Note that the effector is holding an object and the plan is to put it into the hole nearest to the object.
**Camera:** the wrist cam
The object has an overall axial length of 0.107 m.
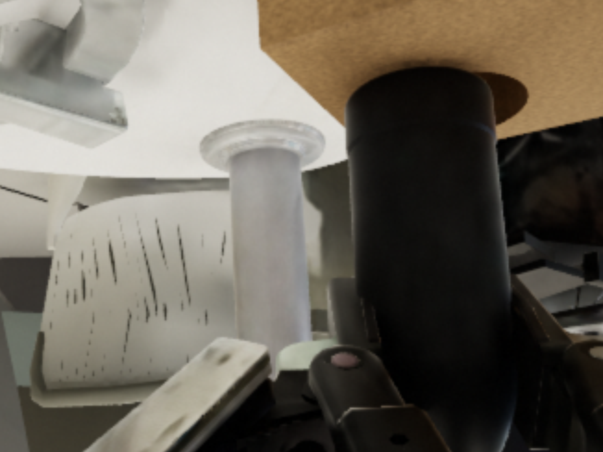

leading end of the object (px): [416, 98]
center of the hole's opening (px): [450, 108]
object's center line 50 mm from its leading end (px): [433, 323]
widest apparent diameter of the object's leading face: 147 px
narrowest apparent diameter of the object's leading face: 64 px
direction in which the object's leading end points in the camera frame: [-0.03, -0.98, 0.19]
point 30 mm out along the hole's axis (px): [463, 234]
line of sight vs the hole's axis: 66 deg
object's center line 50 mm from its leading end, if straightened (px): [437, 323]
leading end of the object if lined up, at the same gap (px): [450, 111]
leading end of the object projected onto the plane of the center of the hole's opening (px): [416, 95]
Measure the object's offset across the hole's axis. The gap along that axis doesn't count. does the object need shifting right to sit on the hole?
yes
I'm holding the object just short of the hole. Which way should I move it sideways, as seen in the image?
Right.
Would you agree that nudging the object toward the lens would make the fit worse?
Yes
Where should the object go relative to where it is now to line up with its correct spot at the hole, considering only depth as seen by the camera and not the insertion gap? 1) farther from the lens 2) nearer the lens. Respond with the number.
1
